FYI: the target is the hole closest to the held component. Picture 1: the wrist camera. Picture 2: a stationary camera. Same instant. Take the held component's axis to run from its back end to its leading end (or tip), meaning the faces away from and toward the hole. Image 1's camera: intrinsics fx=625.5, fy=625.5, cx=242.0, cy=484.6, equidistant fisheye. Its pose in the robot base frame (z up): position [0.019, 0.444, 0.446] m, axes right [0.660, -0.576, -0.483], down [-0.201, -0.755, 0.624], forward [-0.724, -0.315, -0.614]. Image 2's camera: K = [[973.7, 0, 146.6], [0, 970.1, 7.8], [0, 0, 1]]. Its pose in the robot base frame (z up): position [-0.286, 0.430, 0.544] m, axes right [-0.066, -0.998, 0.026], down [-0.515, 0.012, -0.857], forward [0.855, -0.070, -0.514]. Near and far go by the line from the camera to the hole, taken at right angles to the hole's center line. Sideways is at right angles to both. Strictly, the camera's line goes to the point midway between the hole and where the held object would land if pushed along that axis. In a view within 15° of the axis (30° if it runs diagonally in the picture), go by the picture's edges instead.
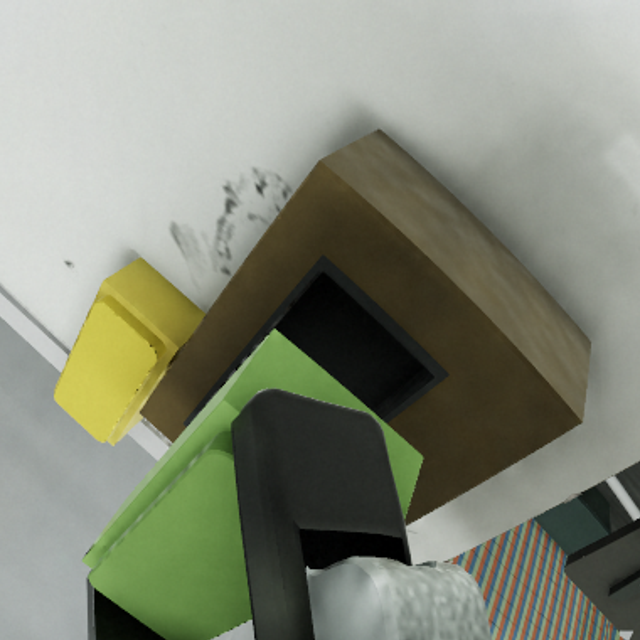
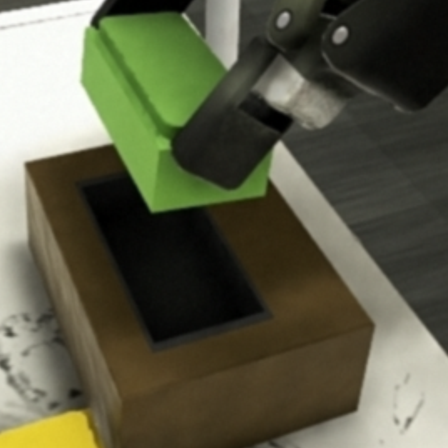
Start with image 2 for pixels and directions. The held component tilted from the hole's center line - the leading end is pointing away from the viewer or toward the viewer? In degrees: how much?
4° toward
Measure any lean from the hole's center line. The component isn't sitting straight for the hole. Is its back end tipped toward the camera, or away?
Away
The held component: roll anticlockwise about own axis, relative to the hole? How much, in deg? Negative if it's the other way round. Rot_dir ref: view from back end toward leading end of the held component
-1
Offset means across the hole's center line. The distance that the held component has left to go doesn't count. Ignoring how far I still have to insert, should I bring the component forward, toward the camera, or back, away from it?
I should bring it forward.
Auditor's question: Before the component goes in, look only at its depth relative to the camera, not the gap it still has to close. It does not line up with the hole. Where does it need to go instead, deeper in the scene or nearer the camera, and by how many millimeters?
Nearer the camera, 8.4 mm
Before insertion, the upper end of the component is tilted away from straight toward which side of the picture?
Right
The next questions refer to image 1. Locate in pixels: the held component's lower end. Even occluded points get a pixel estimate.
(249, 482)
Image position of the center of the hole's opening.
(296, 401)
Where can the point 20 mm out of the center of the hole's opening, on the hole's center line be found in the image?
(257, 451)
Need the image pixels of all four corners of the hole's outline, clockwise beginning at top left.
(320, 268), (435, 377), (277, 500), (190, 422)
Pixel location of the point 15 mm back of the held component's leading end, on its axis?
(217, 537)
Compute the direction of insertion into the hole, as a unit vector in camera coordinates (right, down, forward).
[0.48, -0.62, 0.61]
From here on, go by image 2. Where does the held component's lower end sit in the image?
(165, 134)
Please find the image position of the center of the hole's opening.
(166, 244)
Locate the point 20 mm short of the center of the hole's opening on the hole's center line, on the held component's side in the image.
(168, 193)
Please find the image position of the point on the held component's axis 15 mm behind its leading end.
(171, 89)
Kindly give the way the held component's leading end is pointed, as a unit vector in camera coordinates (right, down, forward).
[-0.10, 0.89, 0.45]
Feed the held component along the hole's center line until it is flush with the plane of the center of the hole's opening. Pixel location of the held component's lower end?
(161, 224)
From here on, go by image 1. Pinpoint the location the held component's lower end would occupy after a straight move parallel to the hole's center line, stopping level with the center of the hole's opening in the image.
(320, 388)
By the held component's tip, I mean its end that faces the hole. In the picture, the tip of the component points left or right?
left
